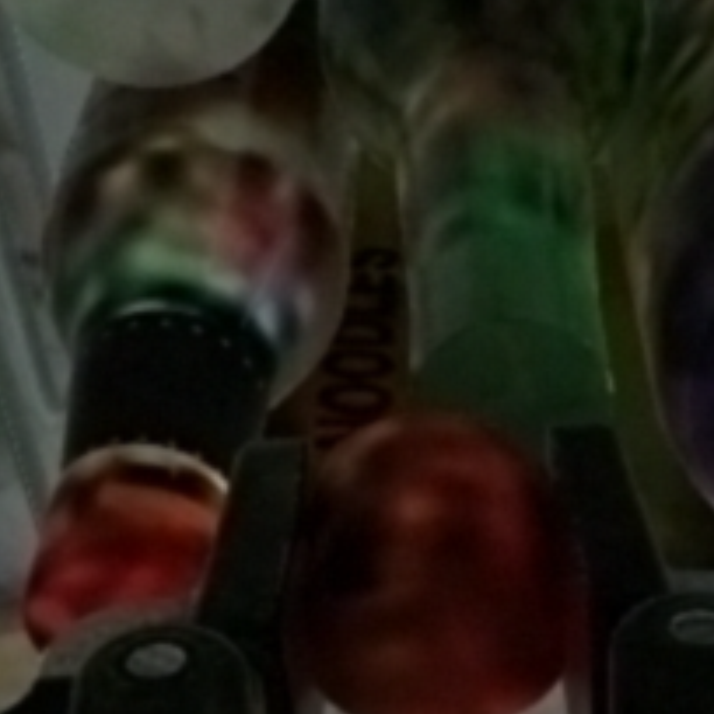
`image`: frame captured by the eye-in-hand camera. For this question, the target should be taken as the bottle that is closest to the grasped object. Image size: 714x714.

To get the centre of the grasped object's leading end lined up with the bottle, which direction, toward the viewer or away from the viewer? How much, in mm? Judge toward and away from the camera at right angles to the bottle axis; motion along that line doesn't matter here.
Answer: toward, 1.3 mm

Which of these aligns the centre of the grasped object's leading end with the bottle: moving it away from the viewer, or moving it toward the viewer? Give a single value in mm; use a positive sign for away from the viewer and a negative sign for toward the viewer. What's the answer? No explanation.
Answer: -1.3

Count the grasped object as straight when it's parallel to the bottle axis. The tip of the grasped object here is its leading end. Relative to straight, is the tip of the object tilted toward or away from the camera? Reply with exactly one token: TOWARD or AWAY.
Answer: AWAY

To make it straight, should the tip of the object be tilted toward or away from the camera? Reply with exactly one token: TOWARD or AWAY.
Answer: TOWARD

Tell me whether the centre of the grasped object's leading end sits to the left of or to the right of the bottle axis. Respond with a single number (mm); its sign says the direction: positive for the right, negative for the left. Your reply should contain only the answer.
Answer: -8.8

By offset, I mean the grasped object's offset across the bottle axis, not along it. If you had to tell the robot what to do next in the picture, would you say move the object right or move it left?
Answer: I'd say move it right.

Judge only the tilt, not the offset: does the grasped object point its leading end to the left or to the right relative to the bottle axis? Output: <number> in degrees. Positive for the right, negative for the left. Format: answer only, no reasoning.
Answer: -1.0

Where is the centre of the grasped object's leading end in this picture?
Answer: (430, 520)

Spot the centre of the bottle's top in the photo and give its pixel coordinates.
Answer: (512, 405)

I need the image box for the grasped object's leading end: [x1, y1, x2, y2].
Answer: [303, 410, 557, 618]

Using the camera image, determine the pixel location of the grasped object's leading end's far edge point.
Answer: (437, 619)

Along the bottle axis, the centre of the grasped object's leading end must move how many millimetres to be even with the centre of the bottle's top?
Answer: 16.3 mm

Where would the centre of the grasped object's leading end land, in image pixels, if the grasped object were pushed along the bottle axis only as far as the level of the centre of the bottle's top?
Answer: (429, 419)

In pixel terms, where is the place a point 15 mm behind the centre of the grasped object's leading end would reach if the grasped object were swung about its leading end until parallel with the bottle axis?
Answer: (431, 629)

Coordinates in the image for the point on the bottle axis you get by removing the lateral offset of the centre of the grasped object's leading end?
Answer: (520, 506)

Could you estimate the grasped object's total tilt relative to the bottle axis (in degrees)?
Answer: 5.1°
